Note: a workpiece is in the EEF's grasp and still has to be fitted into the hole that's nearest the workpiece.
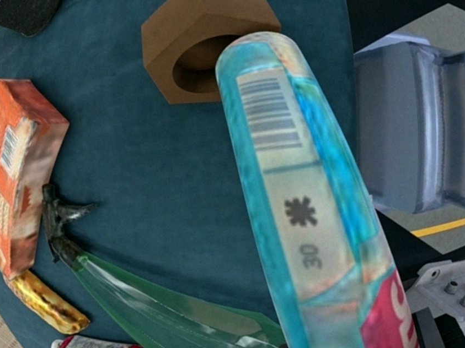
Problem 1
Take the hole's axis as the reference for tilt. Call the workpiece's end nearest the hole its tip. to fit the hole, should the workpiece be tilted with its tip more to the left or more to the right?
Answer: left
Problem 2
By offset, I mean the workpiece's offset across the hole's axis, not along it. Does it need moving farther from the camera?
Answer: No.
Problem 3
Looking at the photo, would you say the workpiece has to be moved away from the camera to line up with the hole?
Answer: No
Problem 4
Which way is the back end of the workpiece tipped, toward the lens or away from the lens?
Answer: Toward the lens
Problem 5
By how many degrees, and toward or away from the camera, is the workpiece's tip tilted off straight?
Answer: 13 degrees, away from the camera.
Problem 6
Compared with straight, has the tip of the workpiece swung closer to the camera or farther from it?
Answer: farther
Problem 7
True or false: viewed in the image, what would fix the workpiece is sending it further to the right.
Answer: False
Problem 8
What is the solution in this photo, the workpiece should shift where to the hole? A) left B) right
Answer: A
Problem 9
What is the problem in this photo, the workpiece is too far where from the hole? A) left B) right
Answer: B
